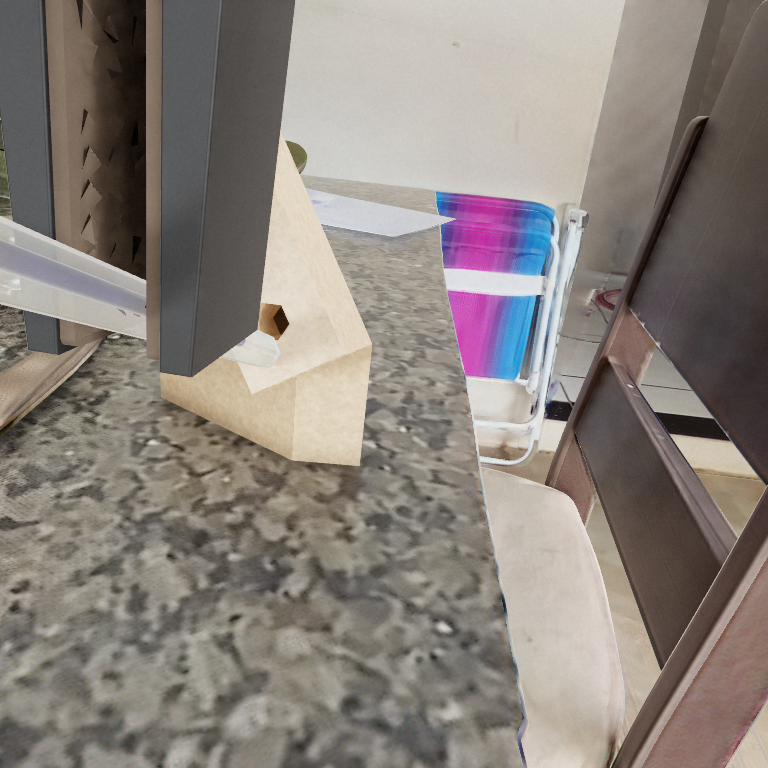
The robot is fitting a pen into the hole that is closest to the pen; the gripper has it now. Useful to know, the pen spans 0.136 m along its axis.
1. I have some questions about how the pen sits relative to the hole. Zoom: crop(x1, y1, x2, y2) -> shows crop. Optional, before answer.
crop(170, 250, 350, 430)
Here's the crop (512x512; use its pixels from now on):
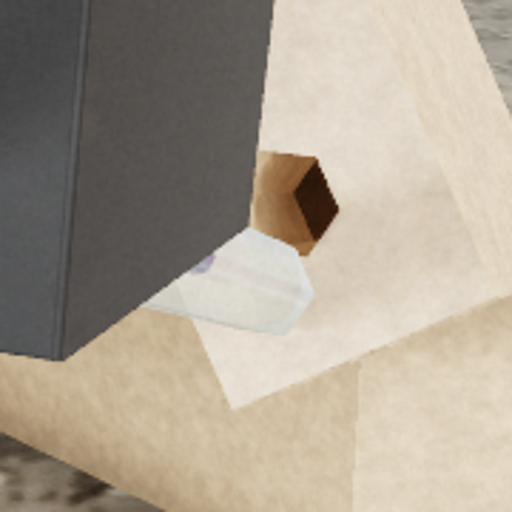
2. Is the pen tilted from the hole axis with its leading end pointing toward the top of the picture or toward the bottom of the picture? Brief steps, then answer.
Leading end at [266, 288]
10 mm back along its center line: [231, 277]
If it were straight, that would be at [226, 298]
The difference has a component of 19.8 px toward the top of the picture
At about 13.37 px/mm, that's 19.8 / 13.37 = 1.5 mm
Its rear end leans asin(1.5 / 10) = 9° that way, so its leading end points toward the bottom of the picture
So: down
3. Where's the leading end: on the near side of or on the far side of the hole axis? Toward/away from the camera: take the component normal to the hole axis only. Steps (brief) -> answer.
Leading end at [266, 288], hole at [283, 203]
Gap along the axis ≈ 2.2 mm
Pushed straight in, it lands at [275, 287]
Its miss has a component of 22.8 px to the far side
Scale that way ≈ 11.91 px/mm
Offset = 22.8 / 11.91 = 1.9 mm
So: far side
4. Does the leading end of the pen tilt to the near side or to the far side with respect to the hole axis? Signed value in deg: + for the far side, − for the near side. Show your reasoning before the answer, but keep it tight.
Leading end at [266, 288]
10 mm back along its center line: [231, 277]
If it were straight, that would be at [226, 298]
The difference has a component of 8.2 px to the near side
At about 12.83 px/mm, that's 8.2 / 12.83 = 0.6 mm
Its rear end leans asin(0.6 / 10) = 3° that way, so its leading end points to the far side
So: 3
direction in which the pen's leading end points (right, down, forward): [0.08, 0.04, 1.00]
